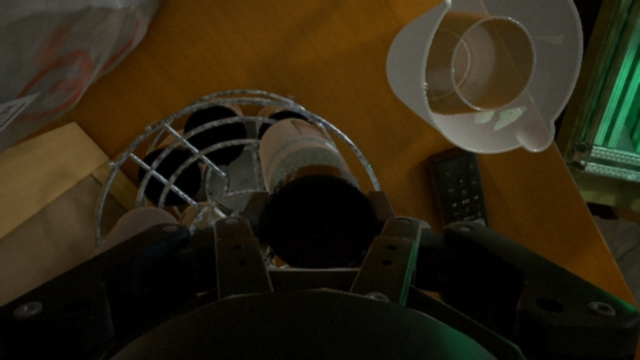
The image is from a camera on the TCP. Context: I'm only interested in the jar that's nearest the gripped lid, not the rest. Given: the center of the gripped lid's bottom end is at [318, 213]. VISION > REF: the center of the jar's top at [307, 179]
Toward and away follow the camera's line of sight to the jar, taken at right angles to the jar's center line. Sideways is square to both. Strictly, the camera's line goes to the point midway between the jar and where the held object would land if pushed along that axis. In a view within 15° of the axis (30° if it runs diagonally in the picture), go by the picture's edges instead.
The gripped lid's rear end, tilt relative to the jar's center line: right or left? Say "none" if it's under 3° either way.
left

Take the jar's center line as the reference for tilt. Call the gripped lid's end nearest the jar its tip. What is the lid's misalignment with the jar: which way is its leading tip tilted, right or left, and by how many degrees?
Right, 10 degrees

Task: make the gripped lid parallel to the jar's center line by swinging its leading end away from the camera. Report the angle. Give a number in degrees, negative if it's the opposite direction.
1

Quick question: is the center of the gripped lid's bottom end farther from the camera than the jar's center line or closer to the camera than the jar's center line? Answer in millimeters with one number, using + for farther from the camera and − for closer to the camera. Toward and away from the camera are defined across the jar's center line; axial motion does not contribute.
6

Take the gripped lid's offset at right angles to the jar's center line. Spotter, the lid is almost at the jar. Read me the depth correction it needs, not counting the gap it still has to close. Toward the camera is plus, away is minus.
+6 mm

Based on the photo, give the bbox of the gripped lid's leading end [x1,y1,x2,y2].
[266, 164, 370, 258]

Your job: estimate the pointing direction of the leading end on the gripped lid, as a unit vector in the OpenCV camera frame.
[-0.02, -0.35, 0.93]

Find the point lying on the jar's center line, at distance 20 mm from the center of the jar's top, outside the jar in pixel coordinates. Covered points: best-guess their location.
[314, 191]

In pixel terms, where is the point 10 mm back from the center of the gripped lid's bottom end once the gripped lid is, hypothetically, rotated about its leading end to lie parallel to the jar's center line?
[322, 221]

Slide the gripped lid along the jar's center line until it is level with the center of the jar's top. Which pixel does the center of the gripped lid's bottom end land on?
[308, 193]
